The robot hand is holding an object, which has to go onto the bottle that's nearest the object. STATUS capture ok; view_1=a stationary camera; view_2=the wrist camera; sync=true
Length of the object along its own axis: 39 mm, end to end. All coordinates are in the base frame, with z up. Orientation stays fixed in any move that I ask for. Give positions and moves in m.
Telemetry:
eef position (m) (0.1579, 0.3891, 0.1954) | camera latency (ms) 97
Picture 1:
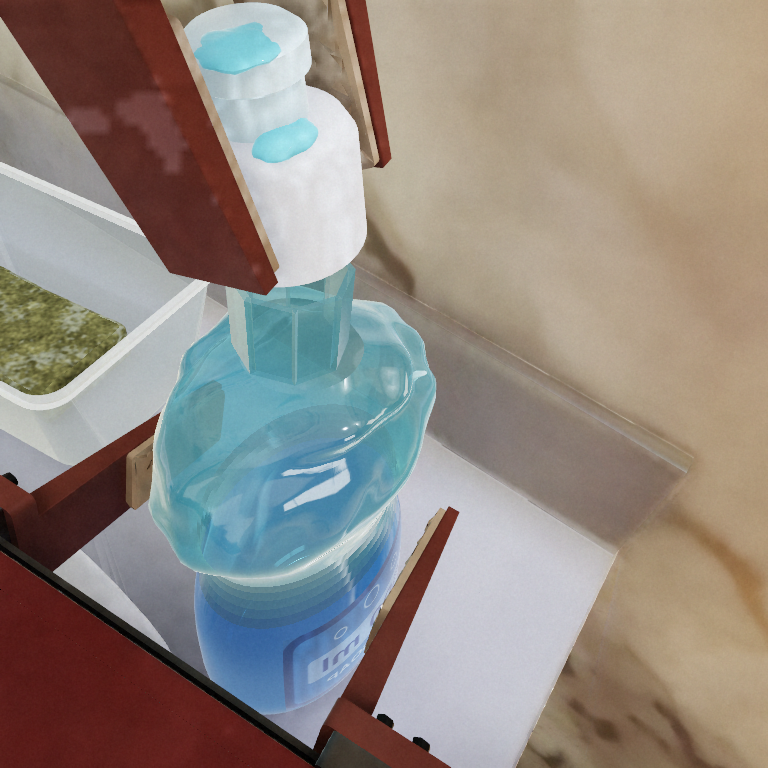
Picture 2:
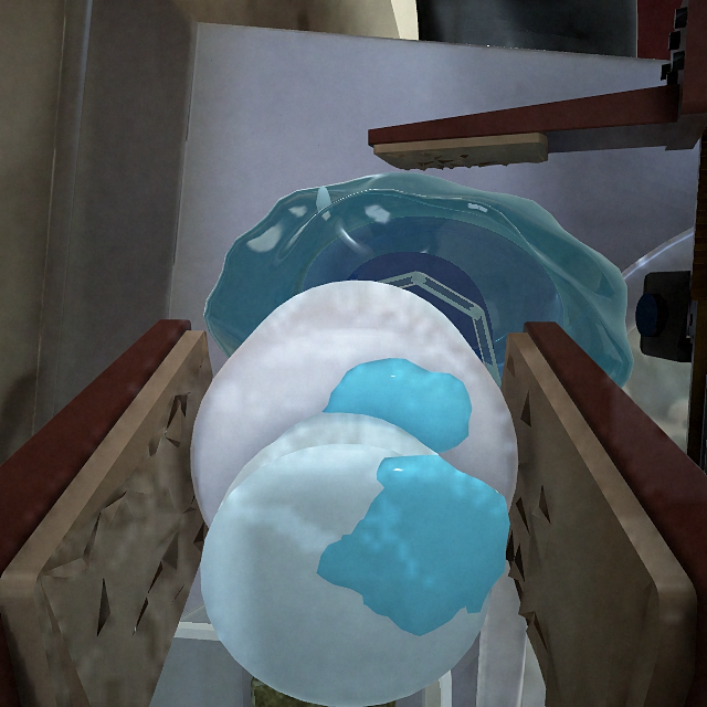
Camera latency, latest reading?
97 ms
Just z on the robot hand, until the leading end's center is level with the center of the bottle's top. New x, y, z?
(0.1579, 0.3891, 0.1912)
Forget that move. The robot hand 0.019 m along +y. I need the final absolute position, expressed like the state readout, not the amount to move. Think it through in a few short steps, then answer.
Now at (0.1579, 0.3891, 0.1954)
Move by (0.0000, 0.0190, 0.0000)
x: 0.1579 + 0.0000 = 0.1579
y: 0.3891 + 0.0190 = 0.4081
z: 0.1954 + 0.0000 = 0.1954
So: (0.1579, 0.4081, 0.1954)
